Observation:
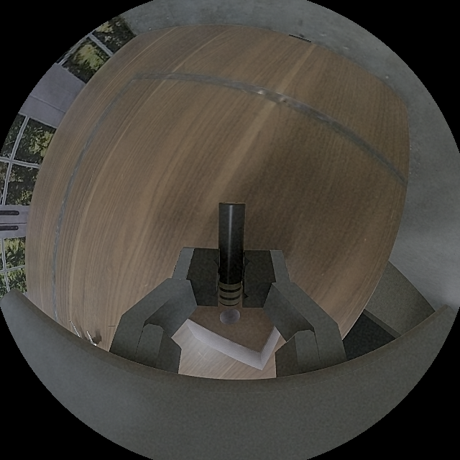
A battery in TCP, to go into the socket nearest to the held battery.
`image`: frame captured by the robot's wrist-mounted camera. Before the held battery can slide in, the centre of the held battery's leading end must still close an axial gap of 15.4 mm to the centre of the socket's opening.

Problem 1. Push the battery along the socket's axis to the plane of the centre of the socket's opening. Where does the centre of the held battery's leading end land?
(234, 319)
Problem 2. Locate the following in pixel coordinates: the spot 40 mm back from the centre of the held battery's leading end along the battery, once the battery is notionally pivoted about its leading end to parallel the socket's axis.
(208, 221)
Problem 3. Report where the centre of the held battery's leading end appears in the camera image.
(229, 301)
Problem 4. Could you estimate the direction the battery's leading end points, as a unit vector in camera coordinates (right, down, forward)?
[-0.03, 0.97, 0.24]
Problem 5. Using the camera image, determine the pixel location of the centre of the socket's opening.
(229, 316)
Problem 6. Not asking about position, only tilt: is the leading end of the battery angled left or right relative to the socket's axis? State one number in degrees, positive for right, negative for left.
-13.3
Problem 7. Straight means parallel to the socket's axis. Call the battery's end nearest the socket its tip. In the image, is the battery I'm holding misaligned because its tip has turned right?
No
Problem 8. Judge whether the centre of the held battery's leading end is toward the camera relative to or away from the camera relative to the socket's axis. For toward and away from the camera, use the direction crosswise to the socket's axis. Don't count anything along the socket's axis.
Toward
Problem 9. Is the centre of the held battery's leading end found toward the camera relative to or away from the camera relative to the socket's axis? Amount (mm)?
Toward, 2.9 mm
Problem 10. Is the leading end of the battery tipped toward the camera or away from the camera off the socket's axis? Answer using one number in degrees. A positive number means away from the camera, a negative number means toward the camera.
-8.9
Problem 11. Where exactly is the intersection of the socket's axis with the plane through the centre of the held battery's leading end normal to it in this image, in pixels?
(224, 298)
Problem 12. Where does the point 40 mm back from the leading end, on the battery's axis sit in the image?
(232, 214)
